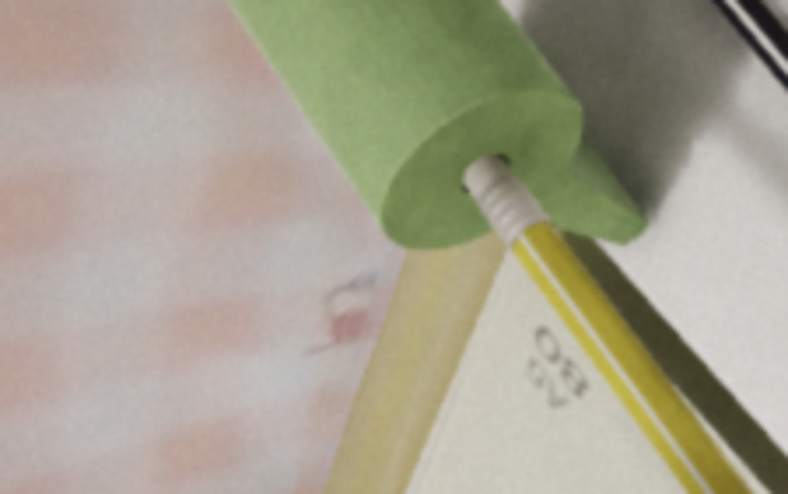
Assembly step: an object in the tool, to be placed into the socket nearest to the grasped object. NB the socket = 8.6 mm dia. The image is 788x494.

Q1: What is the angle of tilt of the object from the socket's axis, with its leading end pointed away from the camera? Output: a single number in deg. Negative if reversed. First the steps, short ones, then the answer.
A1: If it were straight, the object would be seen about 60° from end-on
It's seen about 54° from end-on
Its back end leans 60 - 54 = 6° nearer to the camera, so its leading end points further from the camera
Answer: +6
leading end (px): (481, 169)
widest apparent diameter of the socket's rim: 57 px
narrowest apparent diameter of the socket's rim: 29 px
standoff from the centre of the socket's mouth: 0.3 mm
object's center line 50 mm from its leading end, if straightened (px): (671, 432)
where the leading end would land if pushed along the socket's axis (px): (480, 167)
